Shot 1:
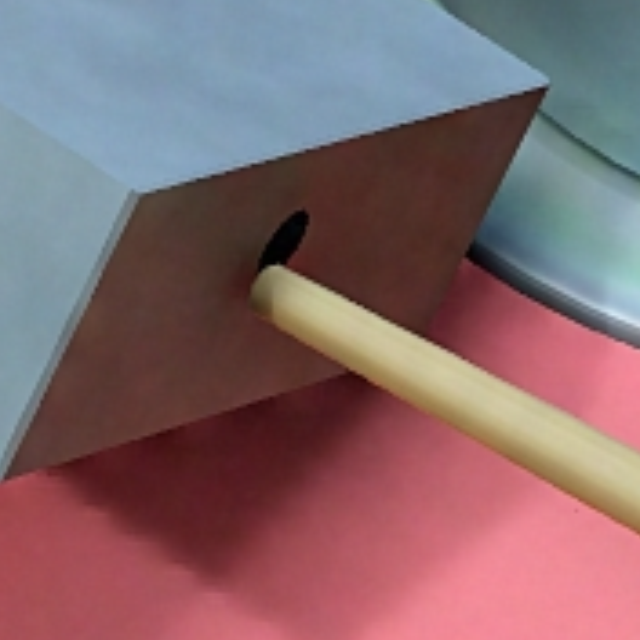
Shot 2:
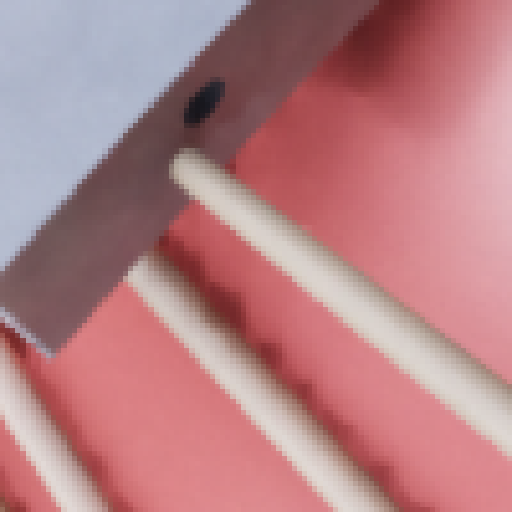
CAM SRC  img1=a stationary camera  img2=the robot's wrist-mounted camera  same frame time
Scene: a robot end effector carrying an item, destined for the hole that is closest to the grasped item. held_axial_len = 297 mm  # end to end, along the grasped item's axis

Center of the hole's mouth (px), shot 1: (282, 245)
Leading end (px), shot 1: (260, 285)
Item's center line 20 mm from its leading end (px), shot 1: (475, 403)
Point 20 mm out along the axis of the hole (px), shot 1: (488, 380)
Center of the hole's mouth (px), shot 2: (204, 102)
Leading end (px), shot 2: (181, 161)
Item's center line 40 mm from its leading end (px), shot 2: (443, 367)
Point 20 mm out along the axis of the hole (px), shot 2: (333, 205)
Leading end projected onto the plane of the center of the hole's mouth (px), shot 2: (167, 150)
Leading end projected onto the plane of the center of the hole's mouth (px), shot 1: (237, 270)

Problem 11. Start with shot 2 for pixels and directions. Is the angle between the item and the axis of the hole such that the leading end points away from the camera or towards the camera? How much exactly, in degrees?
Away, 5°

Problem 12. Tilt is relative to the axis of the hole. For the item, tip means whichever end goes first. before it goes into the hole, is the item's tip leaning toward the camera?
no

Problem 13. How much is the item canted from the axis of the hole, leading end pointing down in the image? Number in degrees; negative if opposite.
1
